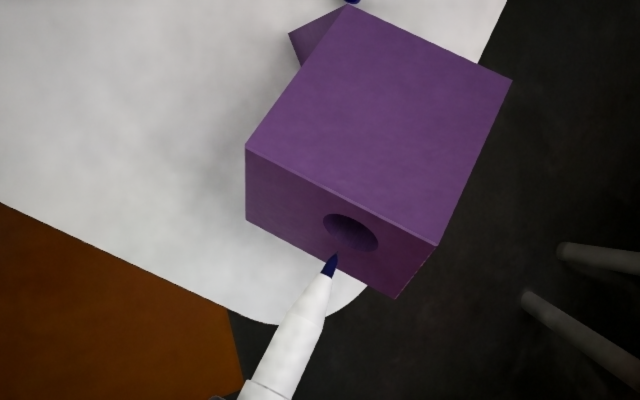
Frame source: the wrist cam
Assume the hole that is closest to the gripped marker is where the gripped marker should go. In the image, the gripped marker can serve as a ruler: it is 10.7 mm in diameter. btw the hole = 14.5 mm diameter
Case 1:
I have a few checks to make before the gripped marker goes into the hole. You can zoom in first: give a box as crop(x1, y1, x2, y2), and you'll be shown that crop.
crop(180, 90, 490, 400)
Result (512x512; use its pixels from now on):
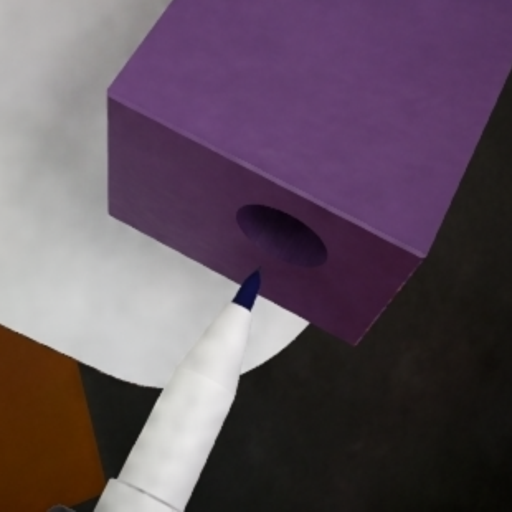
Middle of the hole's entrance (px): (281, 236)
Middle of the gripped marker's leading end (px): (261, 264)
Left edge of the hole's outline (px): (236, 211)
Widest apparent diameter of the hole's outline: 102 px
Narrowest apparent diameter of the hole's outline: 44 px
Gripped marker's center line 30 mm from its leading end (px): (162, 470)
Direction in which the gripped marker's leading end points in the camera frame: [0.43, -0.82, 0.38]
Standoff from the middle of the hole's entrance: 0.66 cm
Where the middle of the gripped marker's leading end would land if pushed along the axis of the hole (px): (282, 227)
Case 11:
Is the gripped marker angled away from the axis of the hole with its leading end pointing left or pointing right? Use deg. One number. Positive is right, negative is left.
-3
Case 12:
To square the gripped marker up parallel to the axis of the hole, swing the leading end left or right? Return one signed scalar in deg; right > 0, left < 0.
3
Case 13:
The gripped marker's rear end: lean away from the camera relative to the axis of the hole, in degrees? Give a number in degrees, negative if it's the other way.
5
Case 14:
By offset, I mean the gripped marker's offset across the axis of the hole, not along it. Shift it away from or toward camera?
Away
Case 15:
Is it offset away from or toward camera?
Toward
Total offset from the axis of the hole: 0.28 cm
